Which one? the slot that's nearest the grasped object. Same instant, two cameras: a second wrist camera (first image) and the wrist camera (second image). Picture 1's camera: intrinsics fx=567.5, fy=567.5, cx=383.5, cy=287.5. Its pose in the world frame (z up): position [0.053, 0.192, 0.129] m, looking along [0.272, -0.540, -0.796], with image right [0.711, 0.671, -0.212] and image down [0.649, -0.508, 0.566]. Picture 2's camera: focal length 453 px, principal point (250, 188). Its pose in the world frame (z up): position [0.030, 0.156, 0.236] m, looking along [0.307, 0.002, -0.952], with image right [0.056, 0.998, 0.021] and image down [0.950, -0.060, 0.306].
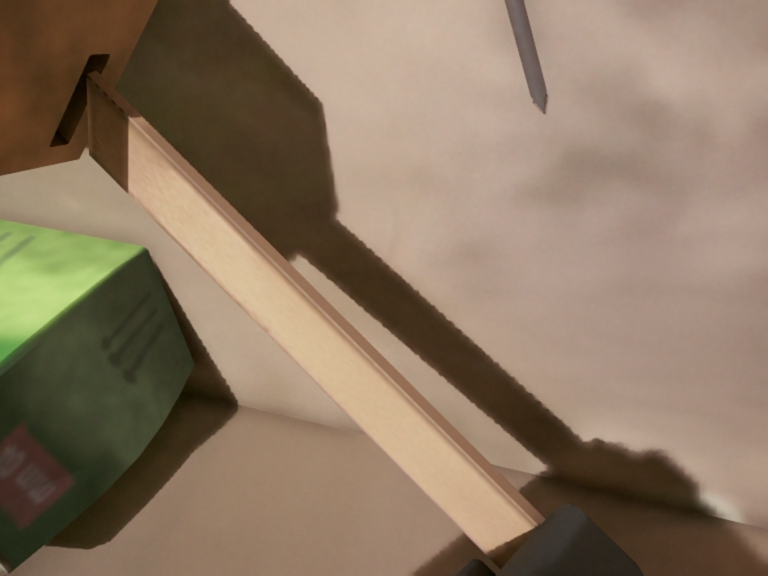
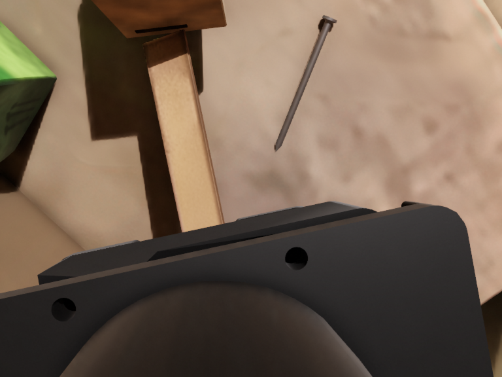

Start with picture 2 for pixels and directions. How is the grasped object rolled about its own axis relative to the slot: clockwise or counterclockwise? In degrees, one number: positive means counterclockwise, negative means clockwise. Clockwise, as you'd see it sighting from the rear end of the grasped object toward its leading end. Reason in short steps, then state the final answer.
Across its leading end, its midline runs from (143, 43) to (184, 29)
Matched to the slot, that would run from (140, 41) to (186, 31)
So it's rolled about 20° counterclockwise
Final answer: +20
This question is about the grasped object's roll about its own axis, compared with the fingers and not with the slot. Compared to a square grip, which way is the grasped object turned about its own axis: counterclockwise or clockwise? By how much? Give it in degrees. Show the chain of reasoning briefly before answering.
Across its leading end, its midline runs from (143, 43) to (184, 29)
Square in the fingers, that would run from (139, 41) to (186, 32)
So it's rolled about 25° counterclockwise
Final answer: Counterclockwise, 25°
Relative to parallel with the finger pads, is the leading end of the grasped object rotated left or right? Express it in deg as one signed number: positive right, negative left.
0
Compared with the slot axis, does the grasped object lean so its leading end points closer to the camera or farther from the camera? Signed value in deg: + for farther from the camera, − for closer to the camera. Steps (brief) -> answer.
If it were straight, the grasped object would be seen about 72° from end-on
It's seen about 71° from end-on
Its rear end leans 72 - 71 = 1° closer to the camera, so its leading end points farther from the camera
Final answer: +1
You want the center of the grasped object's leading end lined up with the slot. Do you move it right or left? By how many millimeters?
Left, 0.4 mm
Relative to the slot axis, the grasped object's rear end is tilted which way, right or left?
Right
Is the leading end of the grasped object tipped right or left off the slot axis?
Left
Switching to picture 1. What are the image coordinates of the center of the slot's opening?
(78, 102)
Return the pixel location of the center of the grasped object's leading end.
(92, 115)
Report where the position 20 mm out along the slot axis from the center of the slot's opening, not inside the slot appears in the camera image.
(160, 196)
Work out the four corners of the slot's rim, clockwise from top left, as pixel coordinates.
(90, 54), (111, 53), (68, 144), (48, 147)
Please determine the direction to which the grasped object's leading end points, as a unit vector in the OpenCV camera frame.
[-0.71, -0.70, 0.04]
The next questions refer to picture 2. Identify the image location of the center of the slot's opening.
(161, 28)
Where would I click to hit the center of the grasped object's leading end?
(163, 36)
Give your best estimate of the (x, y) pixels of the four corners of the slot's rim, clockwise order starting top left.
(134, 30), (186, 24), (188, 27), (136, 33)
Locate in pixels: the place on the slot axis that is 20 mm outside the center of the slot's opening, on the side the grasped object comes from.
(167, 80)
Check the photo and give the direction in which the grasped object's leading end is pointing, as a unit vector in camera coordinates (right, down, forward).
[-0.20, -0.98, -0.02]
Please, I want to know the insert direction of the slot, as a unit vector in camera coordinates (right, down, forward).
[-0.11, -0.99, -0.03]
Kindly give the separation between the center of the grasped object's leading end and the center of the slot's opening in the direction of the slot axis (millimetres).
3.1 mm
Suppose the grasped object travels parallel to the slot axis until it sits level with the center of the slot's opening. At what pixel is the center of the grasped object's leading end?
(162, 28)
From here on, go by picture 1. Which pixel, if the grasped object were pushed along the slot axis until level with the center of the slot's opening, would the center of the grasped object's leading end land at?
(79, 101)
